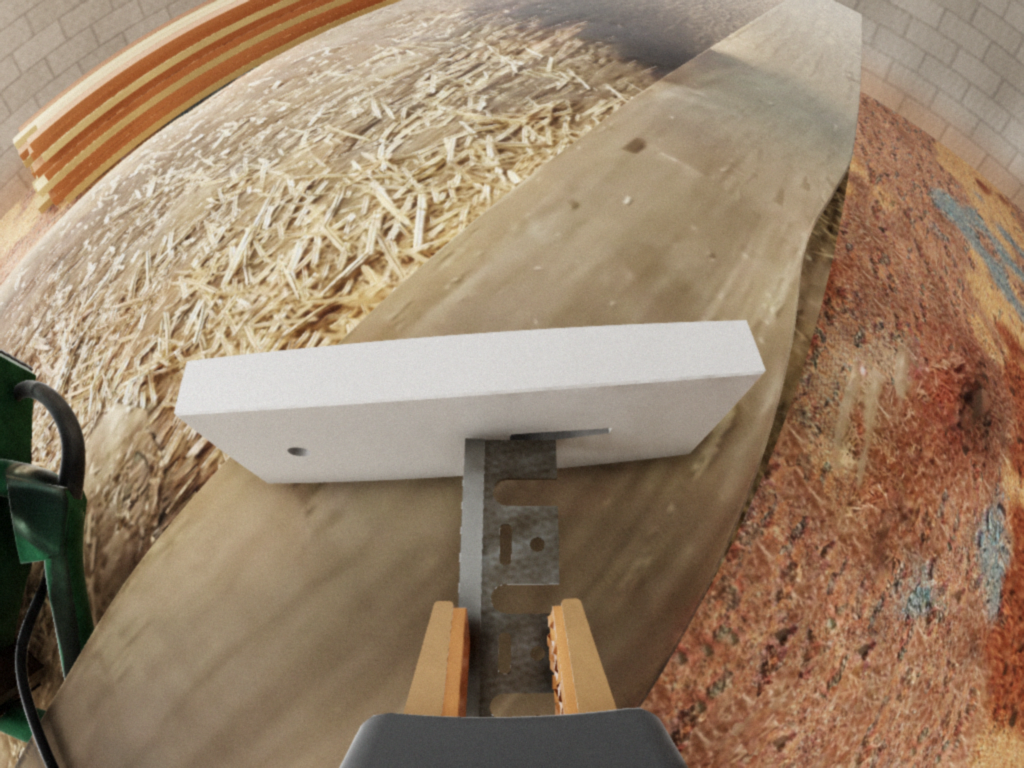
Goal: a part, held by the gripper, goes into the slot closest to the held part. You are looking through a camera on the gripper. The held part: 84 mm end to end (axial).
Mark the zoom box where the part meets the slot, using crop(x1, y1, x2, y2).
crop(300, 300, 750, 750)
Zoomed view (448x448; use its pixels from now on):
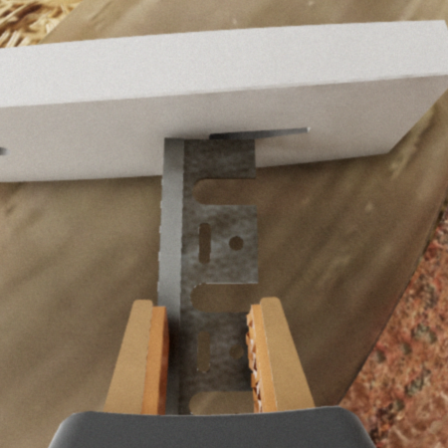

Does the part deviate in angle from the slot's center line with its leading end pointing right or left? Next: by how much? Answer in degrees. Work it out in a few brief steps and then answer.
Leading end at [209, 140]
50 mm back along its center line: [207, 328]
If it were straight, that would be at [226, 327]
The difference has a component of 18.9 px left
At about 4.12 px/mm, that's 18.9 / 4.12 = 4.6 mm
Its rear end leans asin(4.6 / 50) = 5° that way, so its leading end points right
Answer: Right, 5 degrees

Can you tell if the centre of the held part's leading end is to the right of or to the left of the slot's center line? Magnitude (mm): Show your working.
Leading end at [209, 140], slot at [259, 134]
Gap along the axis ≈ 2.6 mm
Pushed straight in, it lands at [208, 131]
Its miss has a component of 50.5 px left
Scale that way ≈ 3.56 px/mm
Offset = 50.5 / 3.56 = 14.2 mm
Answer: Left, 14.2 mm

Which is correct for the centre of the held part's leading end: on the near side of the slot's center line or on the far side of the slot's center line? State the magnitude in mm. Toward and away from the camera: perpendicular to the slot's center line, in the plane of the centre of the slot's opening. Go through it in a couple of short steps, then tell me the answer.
Leading end at [209, 140], slot at [259, 134]
Gap along the axis ≈ 2.6 mm
Pushed straight in, it lands at [208, 131]
Its miss has a component of 9.4 px to the near side
Scale that way ≈ 1.33 px/mm
Offset = 9.4 / 1.33 = 7.1 mm
Answer: Near side, 7.1 mm
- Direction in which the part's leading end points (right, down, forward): [0.01, -0.88, 0.48]
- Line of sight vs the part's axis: 68 degrees
